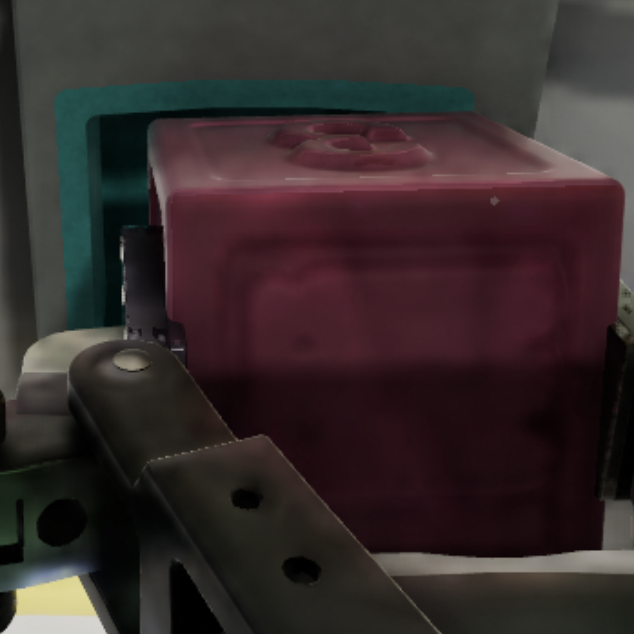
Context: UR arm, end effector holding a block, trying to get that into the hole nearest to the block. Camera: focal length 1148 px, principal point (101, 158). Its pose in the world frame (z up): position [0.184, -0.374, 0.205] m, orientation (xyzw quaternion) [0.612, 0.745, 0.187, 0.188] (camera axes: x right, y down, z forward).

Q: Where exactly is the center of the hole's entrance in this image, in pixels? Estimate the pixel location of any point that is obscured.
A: (255, 256)
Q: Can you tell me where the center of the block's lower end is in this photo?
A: (311, 273)
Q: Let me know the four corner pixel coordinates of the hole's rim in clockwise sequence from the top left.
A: (85, 108), (442, 107), (404, 387), (97, 383)
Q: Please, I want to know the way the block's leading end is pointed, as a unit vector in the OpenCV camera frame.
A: [0.00, -0.19, 0.98]
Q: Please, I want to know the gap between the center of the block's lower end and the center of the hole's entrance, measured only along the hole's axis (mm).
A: 10.5 mm
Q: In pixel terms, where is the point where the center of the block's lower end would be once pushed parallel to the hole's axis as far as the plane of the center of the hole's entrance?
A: (304, 236)
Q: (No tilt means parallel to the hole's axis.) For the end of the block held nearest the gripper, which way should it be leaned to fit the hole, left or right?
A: left
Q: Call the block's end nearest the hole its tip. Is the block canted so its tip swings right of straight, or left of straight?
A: Left
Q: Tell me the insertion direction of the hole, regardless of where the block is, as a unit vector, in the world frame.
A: [0.00, 0.00, -1.00]
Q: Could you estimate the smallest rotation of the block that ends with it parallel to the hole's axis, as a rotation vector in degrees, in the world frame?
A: [-1, 20, 0]
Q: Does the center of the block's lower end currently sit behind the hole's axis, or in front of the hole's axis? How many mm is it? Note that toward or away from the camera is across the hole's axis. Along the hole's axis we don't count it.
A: in front, 2.9 mm
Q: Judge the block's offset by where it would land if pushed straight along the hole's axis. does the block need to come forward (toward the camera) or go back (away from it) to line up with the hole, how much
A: back, 2.9 mm
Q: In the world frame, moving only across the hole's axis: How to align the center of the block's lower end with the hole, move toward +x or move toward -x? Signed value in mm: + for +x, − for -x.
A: +5.9
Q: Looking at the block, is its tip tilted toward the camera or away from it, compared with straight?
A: away
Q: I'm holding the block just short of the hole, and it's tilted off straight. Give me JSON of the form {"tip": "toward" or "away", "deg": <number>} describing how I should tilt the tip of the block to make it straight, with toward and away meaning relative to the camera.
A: {"tip": "toward", "deg": 19}
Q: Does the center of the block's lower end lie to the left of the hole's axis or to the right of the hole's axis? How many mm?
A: right, 8.8 mm
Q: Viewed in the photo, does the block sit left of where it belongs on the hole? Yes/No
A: No
